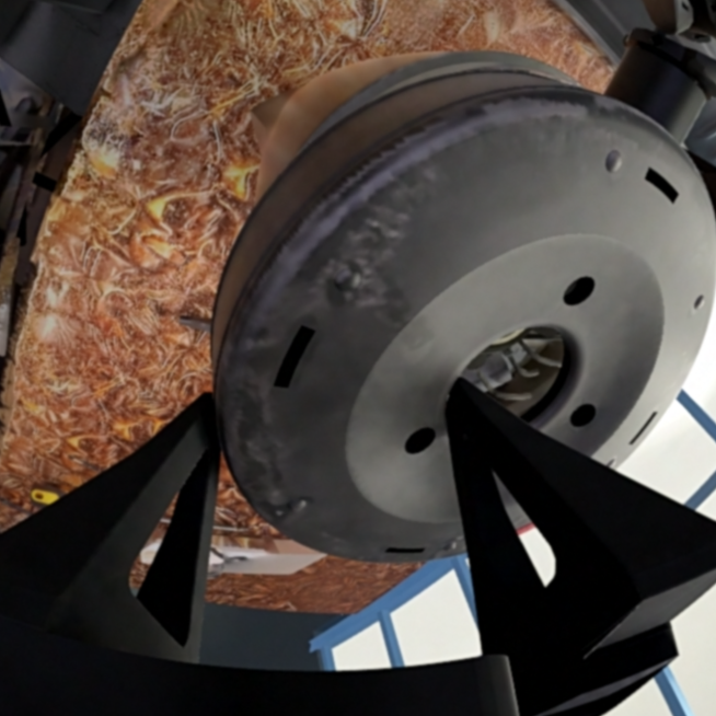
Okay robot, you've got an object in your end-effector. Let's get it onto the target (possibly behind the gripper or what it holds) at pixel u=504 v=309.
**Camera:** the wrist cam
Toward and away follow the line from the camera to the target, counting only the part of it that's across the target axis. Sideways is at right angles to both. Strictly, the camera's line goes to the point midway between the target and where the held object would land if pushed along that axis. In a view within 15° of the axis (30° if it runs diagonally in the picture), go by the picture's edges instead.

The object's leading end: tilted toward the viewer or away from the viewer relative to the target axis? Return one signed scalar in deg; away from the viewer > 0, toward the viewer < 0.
1.2
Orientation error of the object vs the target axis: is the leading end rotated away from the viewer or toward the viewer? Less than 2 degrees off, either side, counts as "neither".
neither
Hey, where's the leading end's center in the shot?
(479, 343)
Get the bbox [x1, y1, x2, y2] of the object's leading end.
[209, 69, 663, 504]
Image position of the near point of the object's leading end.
(298, 153)
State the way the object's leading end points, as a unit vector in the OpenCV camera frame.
[-0.13, -0.44, 0.89]
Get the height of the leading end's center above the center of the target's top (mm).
7.1 mm
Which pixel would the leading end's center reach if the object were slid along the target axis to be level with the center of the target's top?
(469, 330)
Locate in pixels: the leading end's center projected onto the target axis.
(515, 321)
